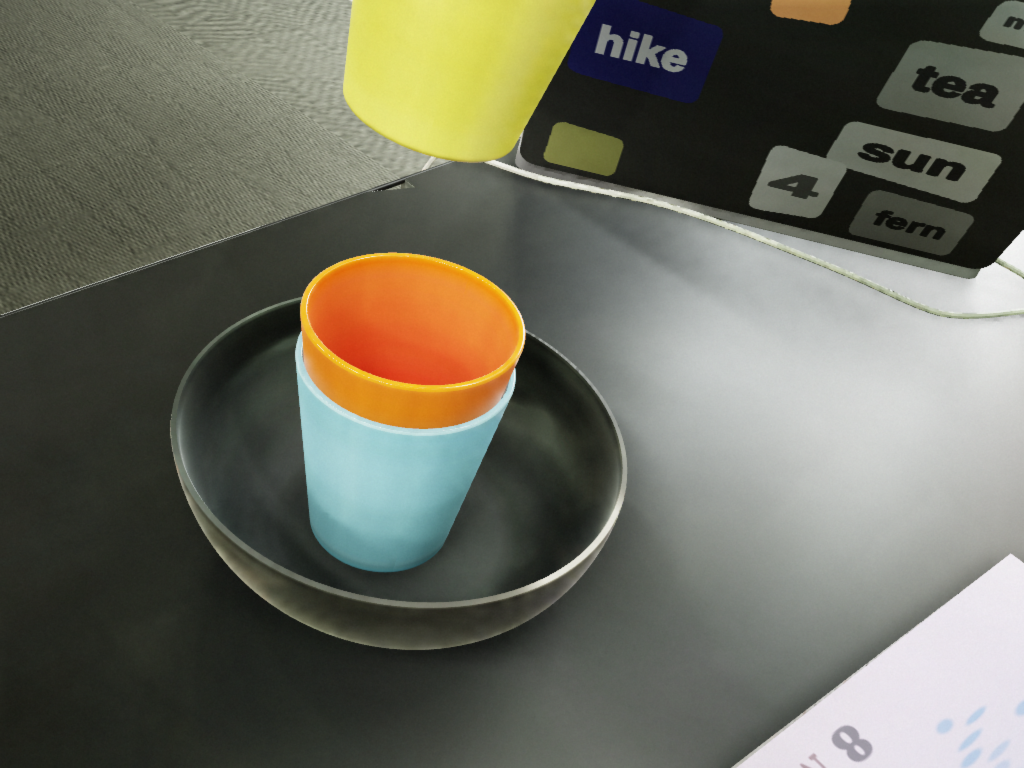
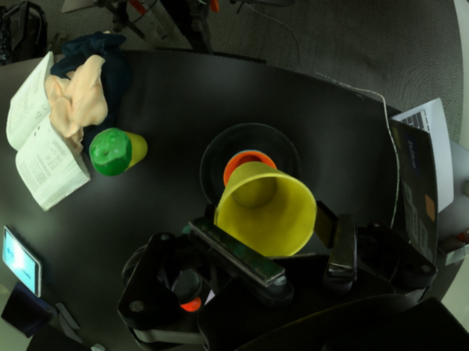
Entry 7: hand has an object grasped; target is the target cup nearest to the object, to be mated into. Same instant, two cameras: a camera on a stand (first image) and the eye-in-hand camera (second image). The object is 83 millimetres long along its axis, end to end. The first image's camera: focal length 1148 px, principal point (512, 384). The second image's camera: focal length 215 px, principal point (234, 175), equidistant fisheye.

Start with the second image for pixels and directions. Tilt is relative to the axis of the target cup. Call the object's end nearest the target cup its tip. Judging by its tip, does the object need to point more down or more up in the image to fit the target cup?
down
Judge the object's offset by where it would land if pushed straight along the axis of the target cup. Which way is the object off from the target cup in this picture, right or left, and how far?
Right, 1 mm
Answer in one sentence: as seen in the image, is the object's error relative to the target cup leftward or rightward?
Its error is rightward.
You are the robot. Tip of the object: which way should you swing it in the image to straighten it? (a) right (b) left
a
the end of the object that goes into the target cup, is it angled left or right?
left
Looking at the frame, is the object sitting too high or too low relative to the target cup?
Too high
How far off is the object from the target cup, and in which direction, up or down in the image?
8 mm up
